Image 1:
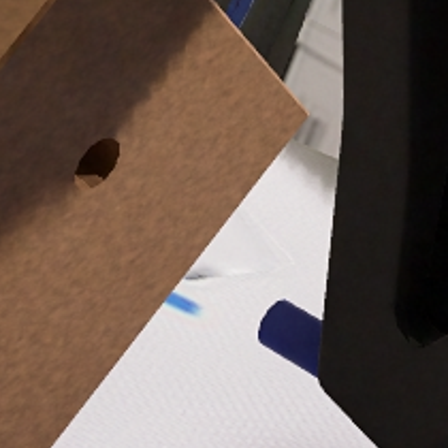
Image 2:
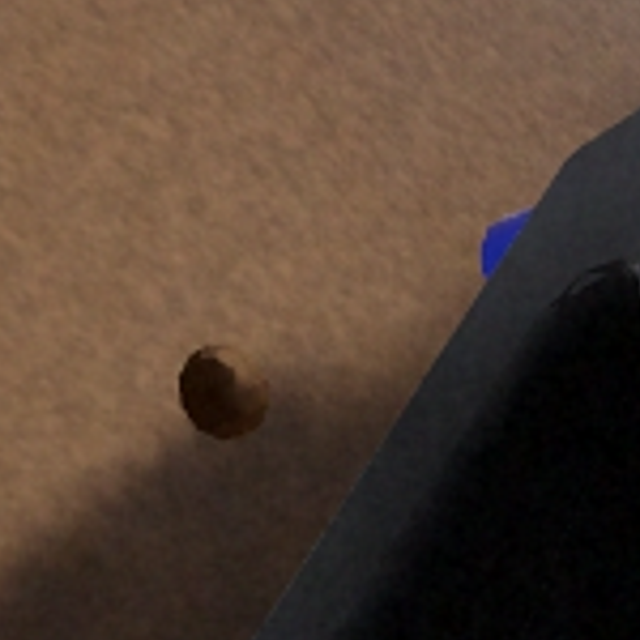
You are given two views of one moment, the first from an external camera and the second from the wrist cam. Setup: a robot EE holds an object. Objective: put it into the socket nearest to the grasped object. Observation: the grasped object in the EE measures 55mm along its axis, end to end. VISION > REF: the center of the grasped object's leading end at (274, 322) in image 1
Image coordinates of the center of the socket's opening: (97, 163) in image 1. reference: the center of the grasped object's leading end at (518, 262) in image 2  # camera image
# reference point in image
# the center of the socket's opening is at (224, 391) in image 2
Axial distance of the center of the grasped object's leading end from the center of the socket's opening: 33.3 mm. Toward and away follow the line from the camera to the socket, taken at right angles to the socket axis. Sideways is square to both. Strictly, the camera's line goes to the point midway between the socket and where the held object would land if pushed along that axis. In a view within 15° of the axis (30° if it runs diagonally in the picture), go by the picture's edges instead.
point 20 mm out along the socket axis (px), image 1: (206, 248)
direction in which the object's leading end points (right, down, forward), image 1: [-0.68, -0.32, 0.66]
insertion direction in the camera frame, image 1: [-0.64, -0.45, 0.62]
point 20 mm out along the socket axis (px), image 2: (372, 323)
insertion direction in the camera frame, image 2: [-0.69, 0.30, 0.65]
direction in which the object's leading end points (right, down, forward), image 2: [-0.66, 0.19, 0.72]
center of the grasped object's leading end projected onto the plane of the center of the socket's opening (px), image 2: (246, 386)
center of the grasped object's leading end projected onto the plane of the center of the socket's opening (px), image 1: (86, 173)
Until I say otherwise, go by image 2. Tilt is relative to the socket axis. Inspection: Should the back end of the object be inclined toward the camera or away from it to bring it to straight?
The back end should be inclined 6° away from the camera.
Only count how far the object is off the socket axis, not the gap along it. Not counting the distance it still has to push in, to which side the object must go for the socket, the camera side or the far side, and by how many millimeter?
To the camera side, 2 mm.
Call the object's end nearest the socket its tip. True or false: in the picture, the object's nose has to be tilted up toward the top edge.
False
